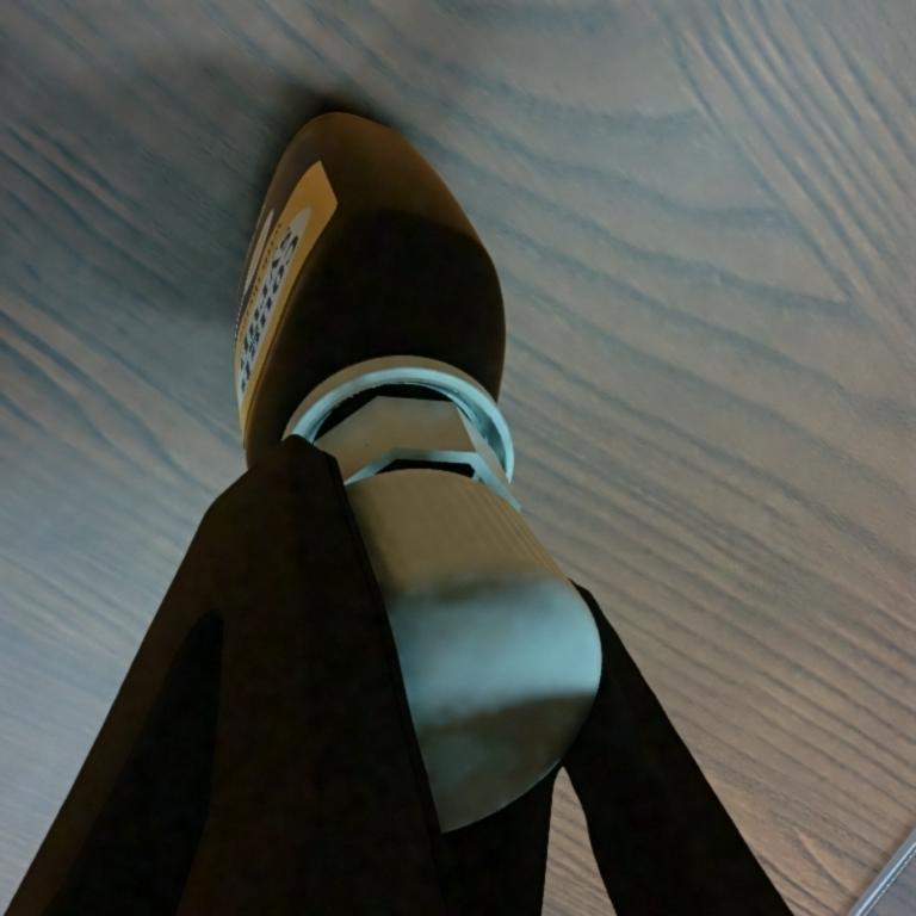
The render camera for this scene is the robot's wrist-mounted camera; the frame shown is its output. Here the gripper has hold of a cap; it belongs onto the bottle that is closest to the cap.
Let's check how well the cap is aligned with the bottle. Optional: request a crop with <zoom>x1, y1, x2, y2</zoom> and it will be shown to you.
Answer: <zoom>30, 330, 550, 850</zoom>
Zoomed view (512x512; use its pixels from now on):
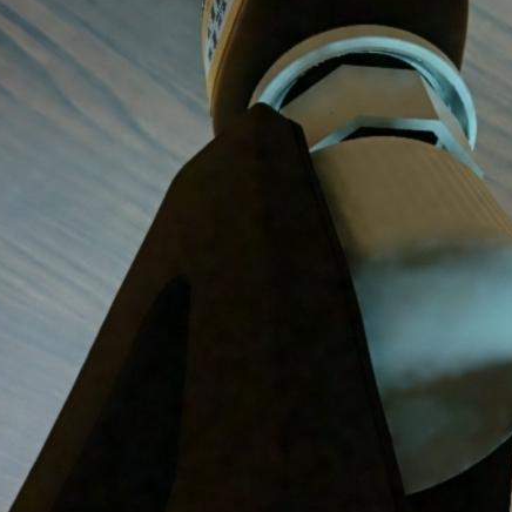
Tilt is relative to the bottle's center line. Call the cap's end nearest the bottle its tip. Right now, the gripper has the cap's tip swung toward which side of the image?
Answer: Left
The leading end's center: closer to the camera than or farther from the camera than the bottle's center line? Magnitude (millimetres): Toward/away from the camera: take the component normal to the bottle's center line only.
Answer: Closer, 6 mm
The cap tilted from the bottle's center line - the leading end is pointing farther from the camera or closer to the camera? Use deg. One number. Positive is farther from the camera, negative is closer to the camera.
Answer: 1
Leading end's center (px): (359, 272)
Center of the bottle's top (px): (382, 202)
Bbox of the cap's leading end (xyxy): [203, 135, 498, 395]
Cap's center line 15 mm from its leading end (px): (411, 372)
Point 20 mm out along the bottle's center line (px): (416, 316)
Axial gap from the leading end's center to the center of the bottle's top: 19 mm
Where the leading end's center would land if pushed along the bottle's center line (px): (333, 168)
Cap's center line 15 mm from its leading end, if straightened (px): (385, 384)
